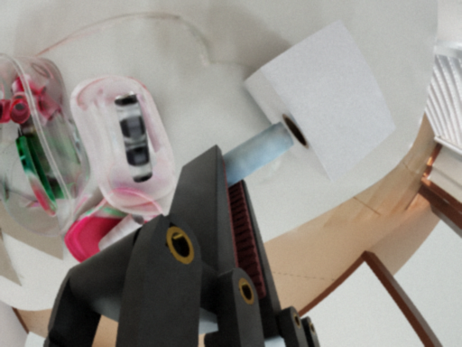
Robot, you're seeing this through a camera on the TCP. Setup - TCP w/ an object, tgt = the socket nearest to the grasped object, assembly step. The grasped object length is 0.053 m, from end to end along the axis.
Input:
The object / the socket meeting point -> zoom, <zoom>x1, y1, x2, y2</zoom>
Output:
<zoom>220, 80, 350, 210</zoom>
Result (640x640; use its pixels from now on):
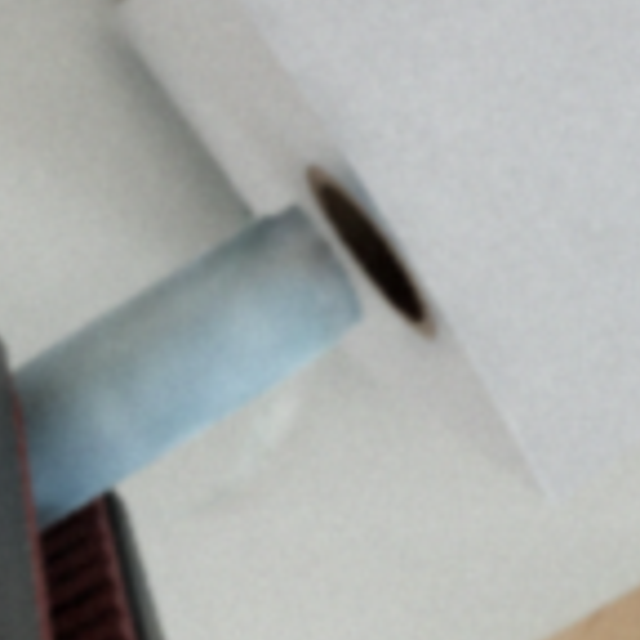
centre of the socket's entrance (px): (371, 253)
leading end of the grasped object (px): (333, 259)
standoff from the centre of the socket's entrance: 2.5 mm
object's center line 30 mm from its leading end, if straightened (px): (103, 431)
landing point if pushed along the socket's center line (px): (351, 245)
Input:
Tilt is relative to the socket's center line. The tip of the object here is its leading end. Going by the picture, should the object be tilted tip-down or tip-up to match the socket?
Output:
tip-up
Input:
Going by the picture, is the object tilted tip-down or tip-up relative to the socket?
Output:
tip-down
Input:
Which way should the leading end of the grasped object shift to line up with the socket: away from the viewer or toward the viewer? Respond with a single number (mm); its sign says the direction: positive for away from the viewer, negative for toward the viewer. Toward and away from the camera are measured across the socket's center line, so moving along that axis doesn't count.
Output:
-5.6
